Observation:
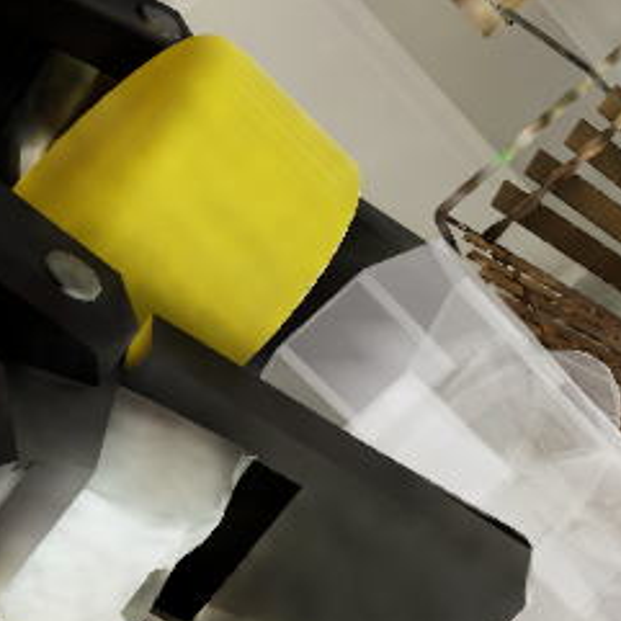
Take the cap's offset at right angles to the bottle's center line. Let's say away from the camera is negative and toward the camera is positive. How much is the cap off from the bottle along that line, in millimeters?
-1.3 mm
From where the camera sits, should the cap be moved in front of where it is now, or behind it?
in front
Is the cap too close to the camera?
No.
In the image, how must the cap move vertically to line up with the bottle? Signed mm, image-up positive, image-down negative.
+4.4 mm
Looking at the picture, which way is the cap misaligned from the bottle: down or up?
Down
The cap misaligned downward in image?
Yes
